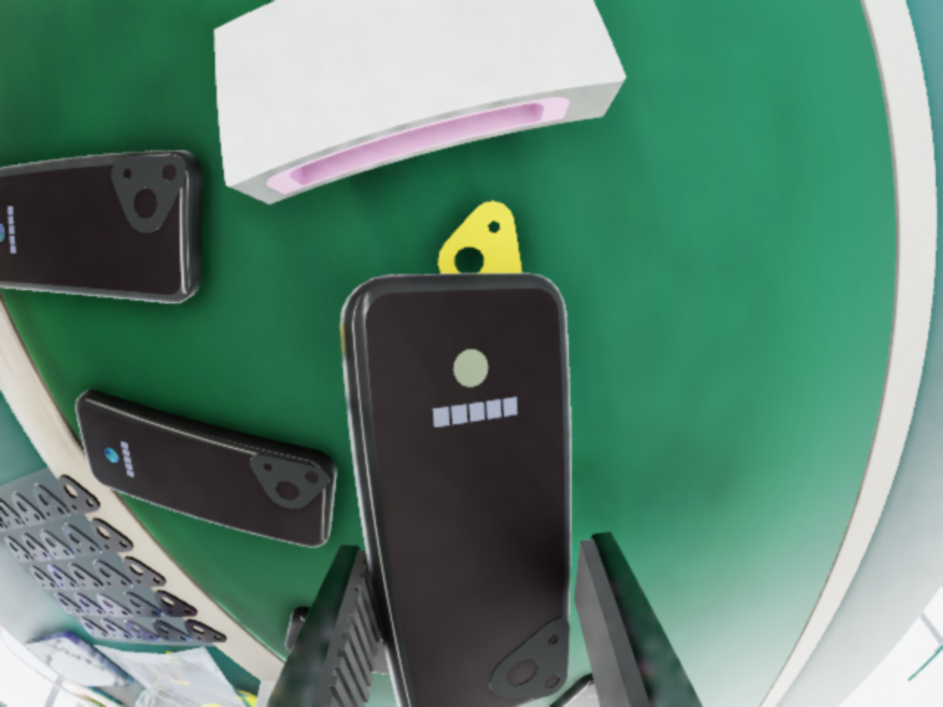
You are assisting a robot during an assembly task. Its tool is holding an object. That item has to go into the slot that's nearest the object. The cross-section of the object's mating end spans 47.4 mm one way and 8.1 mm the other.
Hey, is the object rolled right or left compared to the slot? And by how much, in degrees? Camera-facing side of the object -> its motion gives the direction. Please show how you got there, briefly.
Across its leading end, its midline runs from (359, 277) to (543, 273)
Matched to the slot, that would run from (362, 282) to (558, 268)
So it's rolled about 27° right
Answer: 27° right

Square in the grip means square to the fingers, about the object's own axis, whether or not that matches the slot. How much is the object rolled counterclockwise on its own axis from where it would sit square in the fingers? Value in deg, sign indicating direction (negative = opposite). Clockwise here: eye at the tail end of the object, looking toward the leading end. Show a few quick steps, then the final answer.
Across its leading end, its midline runs from (359, 277) to (543, 273)
Square in the fingers, that would run from (361, 282) to (557, 268)
So it's rolled about 25° clockwise
Answer: -25

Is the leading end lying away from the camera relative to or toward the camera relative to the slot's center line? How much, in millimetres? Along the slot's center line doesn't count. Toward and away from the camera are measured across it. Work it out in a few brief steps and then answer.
Leading end at (459, 274), slot at (414, 140)
Gap along the axis ≈ 25.6 mm
Pushed straight in, it lands at (429, 155)
Its miss has a component of 18.7 px away from the camera
Scale that way ≈ 1.85 px/mm
Offset = 18.7 / 1.85 = 10.1 mm
Answer: 10.1 mm away

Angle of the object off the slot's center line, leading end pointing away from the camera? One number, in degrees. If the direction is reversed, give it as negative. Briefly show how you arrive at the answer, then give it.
If it were straight, the object would be seen about 85° from end-on
It's seen about 84° from end-on
Its tail end leans 85 - 84 = 1° toward the camera, so its leading end points away from the camera
Answer: 1

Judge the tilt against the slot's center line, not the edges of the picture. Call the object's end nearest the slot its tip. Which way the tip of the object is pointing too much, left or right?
It points too much to the right.

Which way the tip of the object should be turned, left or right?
It should be turned to the left.

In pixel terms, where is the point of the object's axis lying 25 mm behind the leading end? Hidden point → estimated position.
(467, 399)

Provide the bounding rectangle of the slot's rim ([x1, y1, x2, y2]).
[283, 100, 546, 185]

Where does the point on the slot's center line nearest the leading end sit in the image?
(446, 271)

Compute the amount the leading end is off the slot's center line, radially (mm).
10.3
